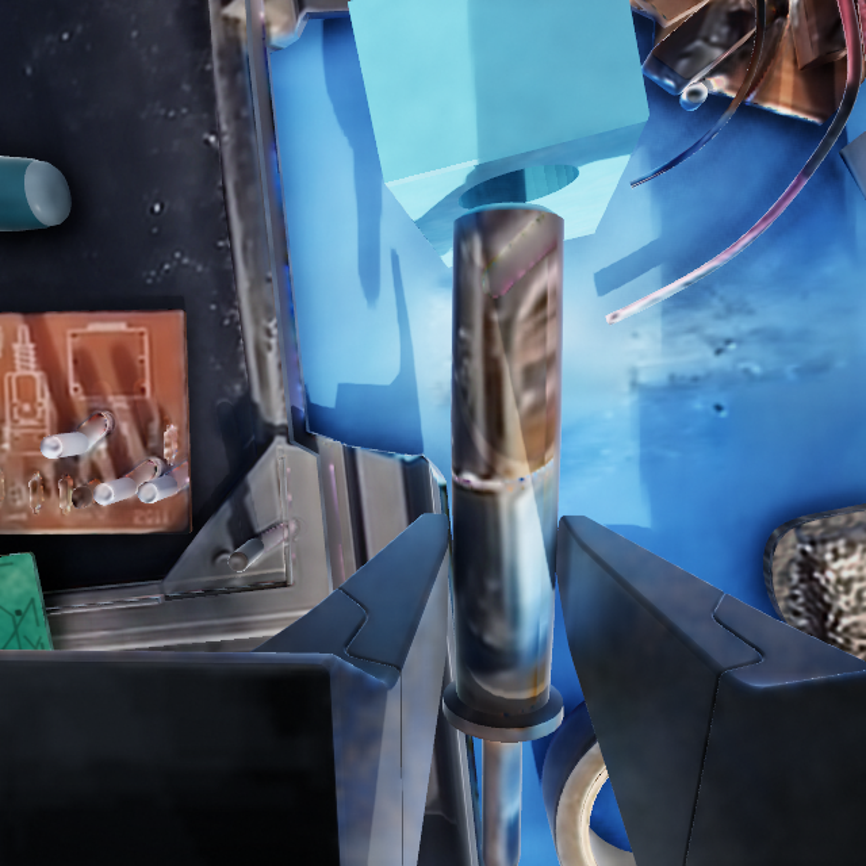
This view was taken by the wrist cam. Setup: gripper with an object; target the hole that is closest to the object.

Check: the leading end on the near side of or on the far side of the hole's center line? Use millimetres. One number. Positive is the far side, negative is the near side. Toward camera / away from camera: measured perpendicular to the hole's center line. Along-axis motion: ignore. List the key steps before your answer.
Leading end at (508, 213), hole at (517, 188)
Gap along the axis ≈ 4.7 mm
Pushed straight in, it lands at (502, 182)
Its miss has a component of 9.8 px to the near side
Scale that way ≈ 1.76 px/mm
Offset = 9.8 / 1.76 = 5.6 mm
Answer: -5.6
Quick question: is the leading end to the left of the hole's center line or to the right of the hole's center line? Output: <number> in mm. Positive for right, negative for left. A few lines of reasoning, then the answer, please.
Leading end at (508, 213), hole at (517, 188)
Gap along the axis ≈ 4.7 mm
Pushed straight in, it lands at (502, 182)
Its miss has a component of 14.1 px left
Scale that way ≈ 6.41 px/mm
Offset = 14.1 / 6.41 = 2.2 mm
Answer: -2.2
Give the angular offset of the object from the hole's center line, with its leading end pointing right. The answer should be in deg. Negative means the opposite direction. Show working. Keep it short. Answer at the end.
Leading end at (508, 213)
50 mm back along its center line: (504, 529)
If it were straight, that would be at (568, 525)
The difference has a component of 63.6 px left
At about 6.25 px/mm, that's 63.6 / 6.25 = 10.2 mm
Its back end leans asin(10.2 / 50) = 12° that way, so its leading end points right
Answer: +12
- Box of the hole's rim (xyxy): [457, 164, 579, 209]
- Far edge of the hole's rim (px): (520, 204)
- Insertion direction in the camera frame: [-0.20, -0.98, -0.06]
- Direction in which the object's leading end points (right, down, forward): [0.00, -1.00, -0.09]
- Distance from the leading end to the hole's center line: 6.0 mm
